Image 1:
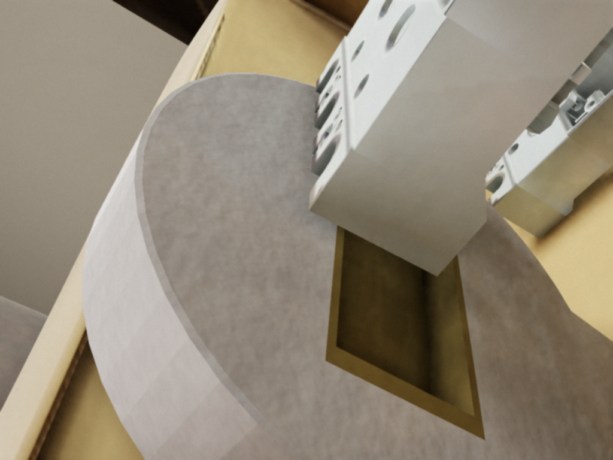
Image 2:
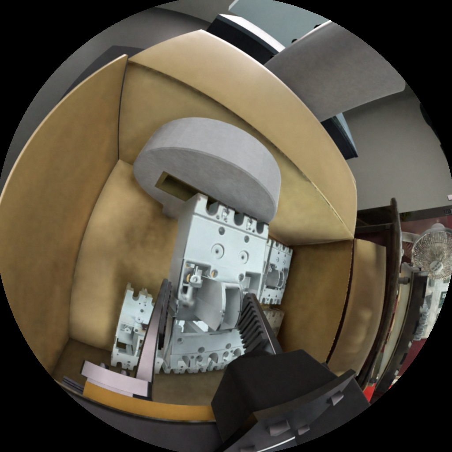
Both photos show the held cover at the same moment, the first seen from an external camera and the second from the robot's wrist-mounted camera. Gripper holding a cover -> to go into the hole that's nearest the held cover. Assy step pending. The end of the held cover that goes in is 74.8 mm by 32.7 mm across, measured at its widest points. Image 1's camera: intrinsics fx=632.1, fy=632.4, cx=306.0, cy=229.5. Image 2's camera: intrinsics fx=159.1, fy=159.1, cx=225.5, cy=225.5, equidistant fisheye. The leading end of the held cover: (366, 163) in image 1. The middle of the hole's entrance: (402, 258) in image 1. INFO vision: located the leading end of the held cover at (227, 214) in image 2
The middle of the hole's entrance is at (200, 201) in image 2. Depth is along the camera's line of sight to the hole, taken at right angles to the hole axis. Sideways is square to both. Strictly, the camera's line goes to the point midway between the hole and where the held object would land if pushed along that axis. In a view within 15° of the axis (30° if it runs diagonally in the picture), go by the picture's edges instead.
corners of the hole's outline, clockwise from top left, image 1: (350, 144), (444, 202), (474, 416), (336, 346)

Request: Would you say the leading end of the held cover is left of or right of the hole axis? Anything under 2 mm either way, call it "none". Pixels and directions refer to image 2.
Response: right

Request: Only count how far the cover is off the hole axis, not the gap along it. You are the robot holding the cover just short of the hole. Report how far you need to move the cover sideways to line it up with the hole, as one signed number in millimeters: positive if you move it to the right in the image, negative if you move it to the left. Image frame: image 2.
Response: -27.1 mm
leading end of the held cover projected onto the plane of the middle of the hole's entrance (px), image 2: (229, 208)
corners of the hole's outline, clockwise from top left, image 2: (168, 174), (243, 215), (222, 219), (159, 187)

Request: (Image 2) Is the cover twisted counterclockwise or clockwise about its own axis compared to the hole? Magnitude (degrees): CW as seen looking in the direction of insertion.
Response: 1 degree counterclockwise

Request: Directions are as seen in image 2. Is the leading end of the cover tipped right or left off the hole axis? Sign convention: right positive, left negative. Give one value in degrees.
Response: -6
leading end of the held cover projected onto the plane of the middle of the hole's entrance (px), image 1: (355, 177)
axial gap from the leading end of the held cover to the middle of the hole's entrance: 5.3 mm
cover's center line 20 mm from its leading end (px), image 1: (411, 101)
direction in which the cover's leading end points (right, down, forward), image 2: [0.17, -0.95, 0.26]
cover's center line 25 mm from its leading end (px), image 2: (222, 241)

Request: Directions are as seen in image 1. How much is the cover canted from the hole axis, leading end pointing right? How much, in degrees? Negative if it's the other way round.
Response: +4

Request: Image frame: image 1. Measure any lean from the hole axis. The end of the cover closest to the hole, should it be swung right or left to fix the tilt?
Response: It should be swung left.
